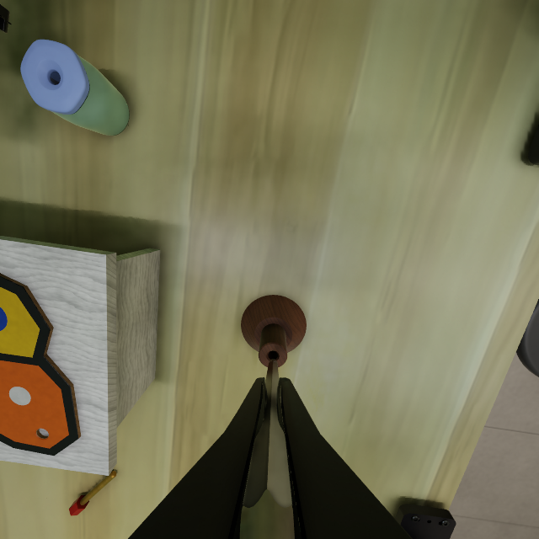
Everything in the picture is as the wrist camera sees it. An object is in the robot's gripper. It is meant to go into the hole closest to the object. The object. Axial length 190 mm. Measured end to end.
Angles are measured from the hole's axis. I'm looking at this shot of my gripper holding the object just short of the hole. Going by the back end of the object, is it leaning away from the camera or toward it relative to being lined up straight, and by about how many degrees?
Toward the camera, 28°

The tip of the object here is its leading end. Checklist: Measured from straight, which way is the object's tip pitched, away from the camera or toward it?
The tip is pitched 28° away from the camera.

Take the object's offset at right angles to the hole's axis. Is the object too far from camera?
Yes
